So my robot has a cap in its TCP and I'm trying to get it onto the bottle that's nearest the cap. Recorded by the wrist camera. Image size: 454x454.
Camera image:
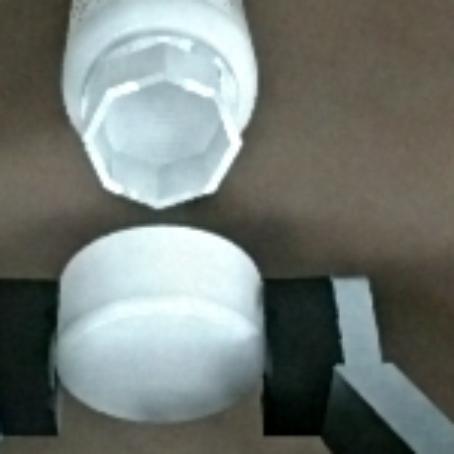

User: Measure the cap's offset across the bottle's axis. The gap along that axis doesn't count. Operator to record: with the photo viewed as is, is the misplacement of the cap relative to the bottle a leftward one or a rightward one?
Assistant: Leftward
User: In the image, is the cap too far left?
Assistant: Yes
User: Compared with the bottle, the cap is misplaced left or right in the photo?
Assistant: Left
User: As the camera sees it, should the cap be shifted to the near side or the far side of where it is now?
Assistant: the near side
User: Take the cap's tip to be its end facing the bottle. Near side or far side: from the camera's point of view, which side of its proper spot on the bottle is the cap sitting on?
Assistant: Far side
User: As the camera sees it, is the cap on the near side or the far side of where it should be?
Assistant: the far side
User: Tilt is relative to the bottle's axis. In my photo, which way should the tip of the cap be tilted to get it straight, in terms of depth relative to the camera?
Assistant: Away from the camera
